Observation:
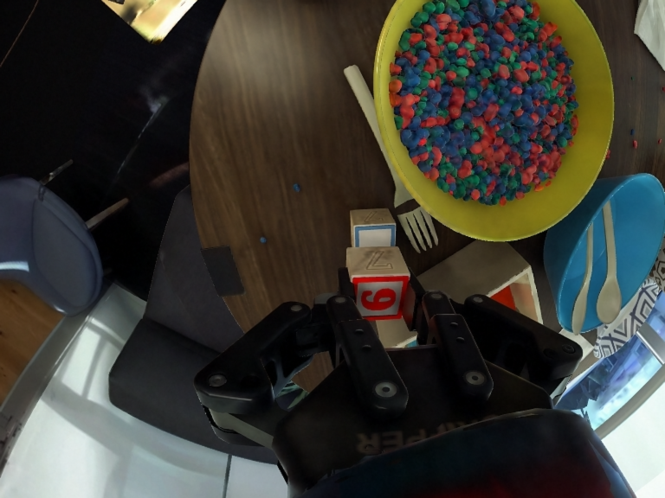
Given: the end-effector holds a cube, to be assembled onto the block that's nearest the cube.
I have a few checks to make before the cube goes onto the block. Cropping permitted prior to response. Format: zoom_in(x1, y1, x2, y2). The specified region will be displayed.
zoom_in(290, 160, 440, 310)
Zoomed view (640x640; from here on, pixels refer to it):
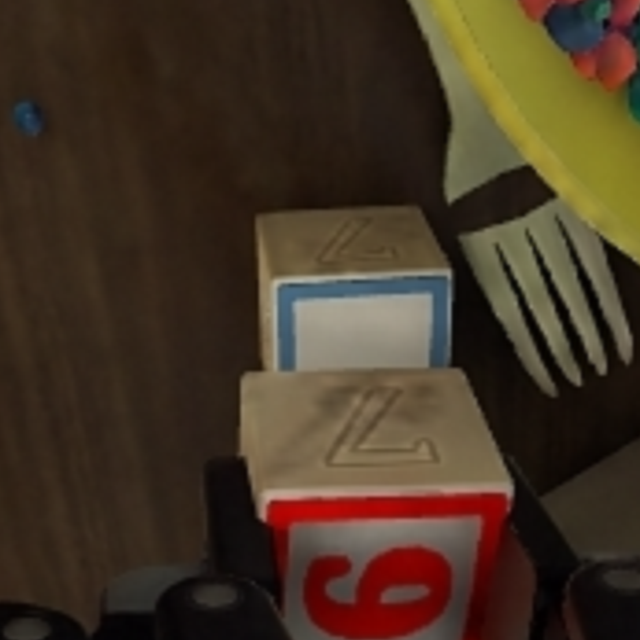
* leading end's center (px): [345, 460]
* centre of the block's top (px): [363, 359]
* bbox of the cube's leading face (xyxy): [234, 364, 462, 549]
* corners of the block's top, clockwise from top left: [276, 286], [451, 275], [444, 426], [279, 438]
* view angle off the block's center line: 30 degrees
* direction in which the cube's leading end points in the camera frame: [-0.03, -0.49, 0.87]
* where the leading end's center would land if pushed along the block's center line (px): [313, 346]
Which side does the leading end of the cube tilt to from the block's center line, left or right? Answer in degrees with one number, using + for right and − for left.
0
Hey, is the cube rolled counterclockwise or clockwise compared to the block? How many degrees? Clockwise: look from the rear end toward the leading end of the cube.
clockwise, 3 degrees
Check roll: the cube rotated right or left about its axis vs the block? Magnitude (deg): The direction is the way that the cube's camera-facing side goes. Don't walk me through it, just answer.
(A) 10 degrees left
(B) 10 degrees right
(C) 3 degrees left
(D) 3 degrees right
D
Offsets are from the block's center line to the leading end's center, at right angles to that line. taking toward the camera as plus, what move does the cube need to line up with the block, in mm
-5.1 mm
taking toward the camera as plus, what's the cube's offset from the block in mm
+5.1 mm
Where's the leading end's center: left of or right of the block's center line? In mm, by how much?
left, 7.2 mm
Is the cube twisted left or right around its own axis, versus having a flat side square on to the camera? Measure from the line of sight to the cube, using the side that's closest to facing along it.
right
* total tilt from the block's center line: 0 degrees
